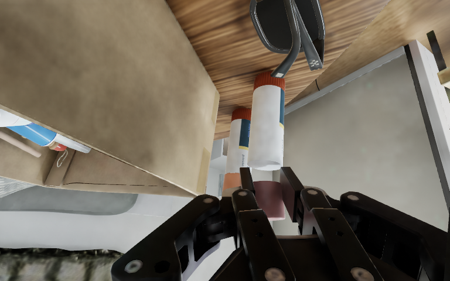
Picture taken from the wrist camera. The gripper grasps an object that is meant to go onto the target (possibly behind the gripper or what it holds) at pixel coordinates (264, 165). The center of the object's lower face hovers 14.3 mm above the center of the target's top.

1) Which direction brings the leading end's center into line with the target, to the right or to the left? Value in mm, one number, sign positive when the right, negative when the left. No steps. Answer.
0.0
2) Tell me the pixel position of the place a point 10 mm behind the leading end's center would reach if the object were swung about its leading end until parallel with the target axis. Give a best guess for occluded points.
[262, 198]
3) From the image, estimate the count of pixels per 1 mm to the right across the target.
1.3
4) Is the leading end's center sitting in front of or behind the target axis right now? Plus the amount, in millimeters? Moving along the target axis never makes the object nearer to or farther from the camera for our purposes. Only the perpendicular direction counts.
Unclear from this view: probably between 0.0 mm and 11.0 mm behind. I'd look again from closer, or from another side.
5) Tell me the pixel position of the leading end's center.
[263, 184]
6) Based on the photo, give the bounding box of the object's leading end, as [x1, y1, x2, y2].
[245, 180, 282, 188]
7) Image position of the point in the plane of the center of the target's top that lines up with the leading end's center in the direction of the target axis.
[264, 166]
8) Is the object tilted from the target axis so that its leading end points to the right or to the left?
left
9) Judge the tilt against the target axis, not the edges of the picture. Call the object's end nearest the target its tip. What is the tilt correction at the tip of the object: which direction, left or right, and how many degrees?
Right, 5.8°
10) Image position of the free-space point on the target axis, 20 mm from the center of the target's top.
[263, 191]
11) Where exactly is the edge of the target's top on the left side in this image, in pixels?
[246, 164]
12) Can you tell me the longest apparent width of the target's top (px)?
36
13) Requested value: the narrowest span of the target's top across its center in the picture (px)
11
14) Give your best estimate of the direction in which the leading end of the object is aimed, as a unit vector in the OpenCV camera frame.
[0.02, -0.92, 0.39]
